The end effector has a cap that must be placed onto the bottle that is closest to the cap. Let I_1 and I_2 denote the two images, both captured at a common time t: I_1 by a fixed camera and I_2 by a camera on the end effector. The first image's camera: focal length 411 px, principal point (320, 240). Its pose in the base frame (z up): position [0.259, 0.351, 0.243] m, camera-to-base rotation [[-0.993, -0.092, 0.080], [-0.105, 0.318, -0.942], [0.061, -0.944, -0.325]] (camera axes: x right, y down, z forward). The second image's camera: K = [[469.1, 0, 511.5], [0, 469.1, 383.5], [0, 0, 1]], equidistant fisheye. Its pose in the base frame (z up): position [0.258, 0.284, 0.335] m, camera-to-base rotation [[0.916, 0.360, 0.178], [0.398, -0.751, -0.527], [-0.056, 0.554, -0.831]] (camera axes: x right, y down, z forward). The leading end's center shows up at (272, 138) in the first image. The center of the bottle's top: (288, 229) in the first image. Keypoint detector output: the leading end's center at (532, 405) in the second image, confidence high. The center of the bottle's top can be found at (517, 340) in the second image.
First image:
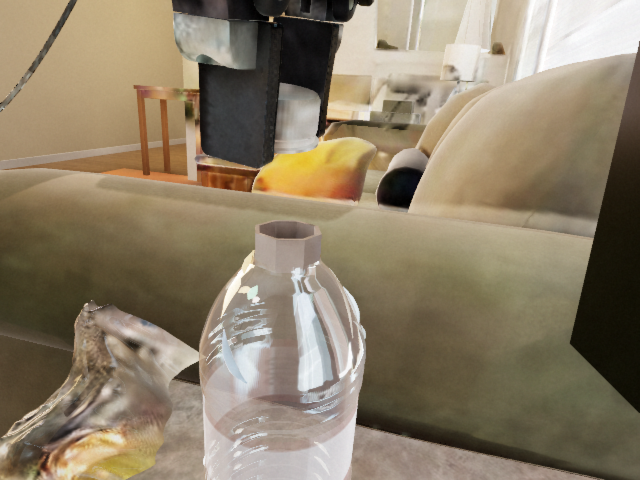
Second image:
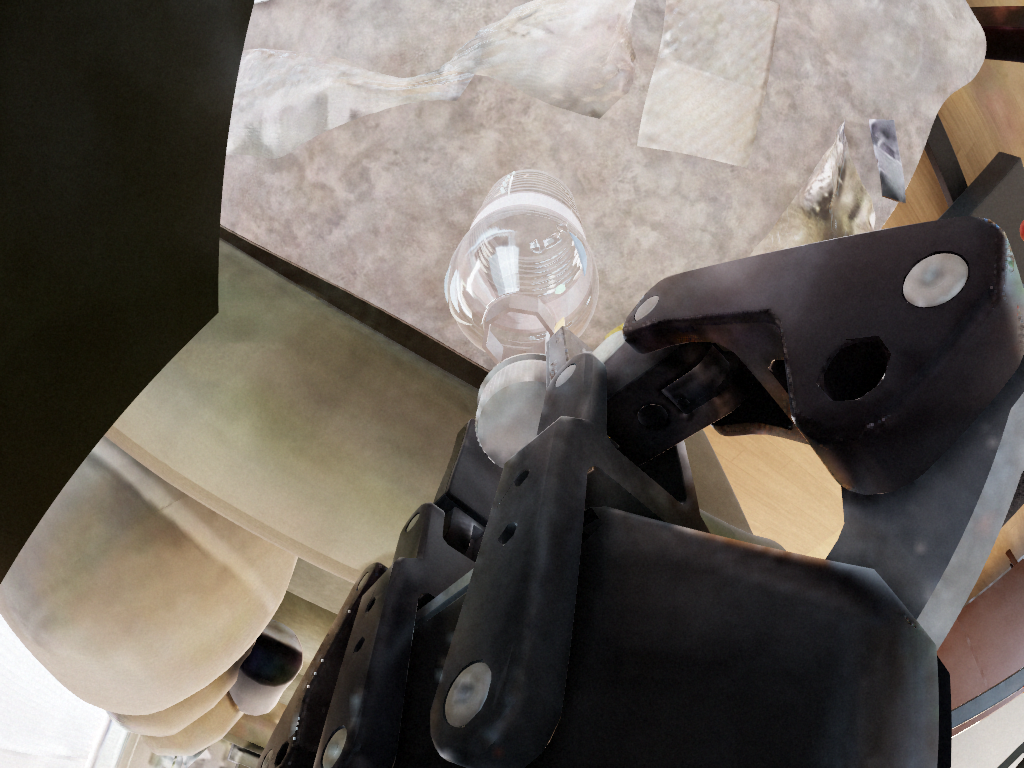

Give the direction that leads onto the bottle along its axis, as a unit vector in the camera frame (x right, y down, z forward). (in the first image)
[-0.06, 0.94, 0.33]
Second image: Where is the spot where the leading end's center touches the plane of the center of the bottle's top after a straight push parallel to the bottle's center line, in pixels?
(534, 350)
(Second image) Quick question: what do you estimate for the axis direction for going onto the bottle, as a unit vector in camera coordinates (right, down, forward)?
[0.06, -0.55, 0.83]
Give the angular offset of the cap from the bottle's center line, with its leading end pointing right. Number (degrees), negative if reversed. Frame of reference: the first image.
-2.5
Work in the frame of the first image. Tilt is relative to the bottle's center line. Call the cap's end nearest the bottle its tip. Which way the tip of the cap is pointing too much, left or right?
It points too much to the left.
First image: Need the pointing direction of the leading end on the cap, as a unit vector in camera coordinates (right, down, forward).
[-0.12, 0.86, 0.50]
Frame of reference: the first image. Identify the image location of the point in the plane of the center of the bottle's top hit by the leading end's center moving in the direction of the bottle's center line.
(270, 226)
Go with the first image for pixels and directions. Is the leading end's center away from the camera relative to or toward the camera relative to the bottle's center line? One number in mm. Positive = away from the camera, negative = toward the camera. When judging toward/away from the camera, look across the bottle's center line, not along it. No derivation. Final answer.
+2.2
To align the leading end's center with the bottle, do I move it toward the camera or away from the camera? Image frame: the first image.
Toward
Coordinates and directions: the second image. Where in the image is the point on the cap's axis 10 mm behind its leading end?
(531, 421)
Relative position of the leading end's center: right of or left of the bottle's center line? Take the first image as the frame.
Left
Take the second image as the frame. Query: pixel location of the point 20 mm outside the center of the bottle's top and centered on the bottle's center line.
(514, 373)
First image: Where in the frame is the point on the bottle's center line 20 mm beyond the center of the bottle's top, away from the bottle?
(290, 172)
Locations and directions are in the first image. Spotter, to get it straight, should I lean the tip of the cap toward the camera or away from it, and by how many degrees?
Toward the camera, 11.5°
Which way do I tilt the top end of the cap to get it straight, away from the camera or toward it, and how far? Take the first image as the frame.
Away from the camera, 11.5 degrees
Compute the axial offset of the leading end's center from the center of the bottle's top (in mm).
30.7
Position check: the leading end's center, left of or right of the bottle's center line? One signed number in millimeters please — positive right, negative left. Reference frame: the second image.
+5.6
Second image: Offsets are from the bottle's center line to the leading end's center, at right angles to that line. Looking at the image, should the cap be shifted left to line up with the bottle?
Yes
